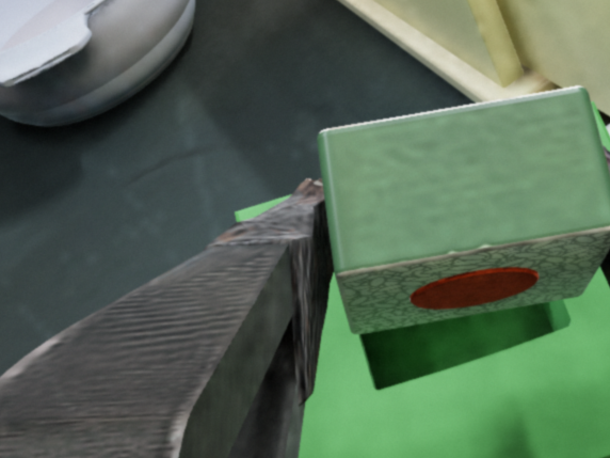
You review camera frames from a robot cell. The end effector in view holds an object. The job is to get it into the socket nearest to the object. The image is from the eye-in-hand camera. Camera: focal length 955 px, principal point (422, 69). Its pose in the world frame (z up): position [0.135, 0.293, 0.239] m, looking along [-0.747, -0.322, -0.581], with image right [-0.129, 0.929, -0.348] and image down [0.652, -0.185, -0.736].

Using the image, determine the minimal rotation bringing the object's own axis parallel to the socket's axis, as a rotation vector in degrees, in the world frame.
[2, -4, 1]
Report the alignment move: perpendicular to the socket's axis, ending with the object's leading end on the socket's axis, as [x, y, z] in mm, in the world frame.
[-0.2, -0.1, 0.1]
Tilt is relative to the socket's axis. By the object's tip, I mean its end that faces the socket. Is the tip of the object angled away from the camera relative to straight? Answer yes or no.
yes
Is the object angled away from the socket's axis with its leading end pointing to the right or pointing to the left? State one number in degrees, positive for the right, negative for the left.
-1
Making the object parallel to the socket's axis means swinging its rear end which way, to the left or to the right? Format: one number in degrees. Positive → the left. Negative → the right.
1
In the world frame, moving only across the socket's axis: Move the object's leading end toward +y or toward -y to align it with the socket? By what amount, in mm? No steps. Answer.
0.1 mm -y
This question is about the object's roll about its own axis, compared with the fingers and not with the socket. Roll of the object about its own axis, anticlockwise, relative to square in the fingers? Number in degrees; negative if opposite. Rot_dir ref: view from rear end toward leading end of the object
5
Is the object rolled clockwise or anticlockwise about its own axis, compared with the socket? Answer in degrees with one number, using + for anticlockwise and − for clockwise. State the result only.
-8
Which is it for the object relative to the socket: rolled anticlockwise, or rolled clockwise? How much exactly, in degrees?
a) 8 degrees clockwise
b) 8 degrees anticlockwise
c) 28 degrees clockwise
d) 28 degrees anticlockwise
a
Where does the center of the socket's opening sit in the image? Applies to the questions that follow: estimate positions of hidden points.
(455, 301)
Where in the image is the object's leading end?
(456, 251)
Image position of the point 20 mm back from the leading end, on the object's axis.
(458, 214)
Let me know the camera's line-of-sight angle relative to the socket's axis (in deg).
16
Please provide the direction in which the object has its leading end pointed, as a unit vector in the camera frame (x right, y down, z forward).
[0.01, 0.43, 0.90]
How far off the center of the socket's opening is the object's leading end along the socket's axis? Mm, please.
29.5 mm
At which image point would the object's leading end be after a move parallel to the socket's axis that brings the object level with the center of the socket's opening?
(456, 302)
